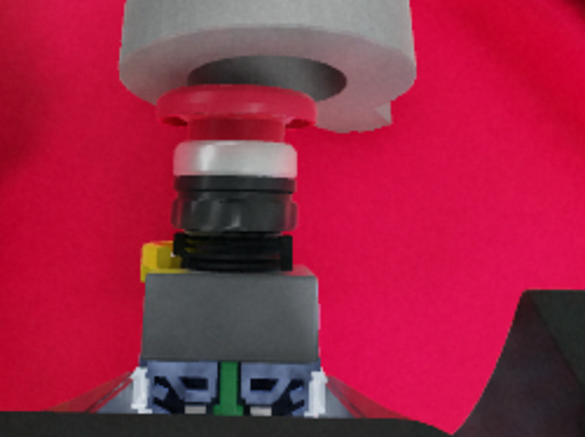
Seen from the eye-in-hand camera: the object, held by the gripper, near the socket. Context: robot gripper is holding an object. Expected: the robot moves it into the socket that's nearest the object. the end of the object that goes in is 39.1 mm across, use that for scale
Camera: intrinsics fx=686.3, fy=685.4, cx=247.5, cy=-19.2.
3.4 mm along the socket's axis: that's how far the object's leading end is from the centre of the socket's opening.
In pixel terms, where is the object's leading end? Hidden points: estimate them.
(237, 90)

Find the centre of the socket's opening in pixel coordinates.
(266, 84)

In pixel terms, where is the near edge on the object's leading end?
(235, 77)

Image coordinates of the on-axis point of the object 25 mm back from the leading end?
(234, 196)

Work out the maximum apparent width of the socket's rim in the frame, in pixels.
161

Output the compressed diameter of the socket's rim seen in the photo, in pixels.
52

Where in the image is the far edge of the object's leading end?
(238, 100)

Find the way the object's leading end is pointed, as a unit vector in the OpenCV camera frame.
[0.02, -0.95, 0.31]

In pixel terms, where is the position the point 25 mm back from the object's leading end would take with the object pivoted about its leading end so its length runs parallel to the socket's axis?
(234, 194)

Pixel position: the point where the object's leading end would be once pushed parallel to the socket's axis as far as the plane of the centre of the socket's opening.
(237, 77)

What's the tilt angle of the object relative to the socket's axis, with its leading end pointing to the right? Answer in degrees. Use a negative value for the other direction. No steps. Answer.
0

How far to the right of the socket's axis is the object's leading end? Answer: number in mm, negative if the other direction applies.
-7.4

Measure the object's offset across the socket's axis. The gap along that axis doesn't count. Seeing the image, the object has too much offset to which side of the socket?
The left

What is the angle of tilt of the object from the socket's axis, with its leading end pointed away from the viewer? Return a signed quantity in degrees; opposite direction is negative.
-9

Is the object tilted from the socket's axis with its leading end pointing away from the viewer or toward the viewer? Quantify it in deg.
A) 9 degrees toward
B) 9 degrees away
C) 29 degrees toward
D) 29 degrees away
A

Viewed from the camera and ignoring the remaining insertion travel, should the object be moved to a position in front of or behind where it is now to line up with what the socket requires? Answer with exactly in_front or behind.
behind
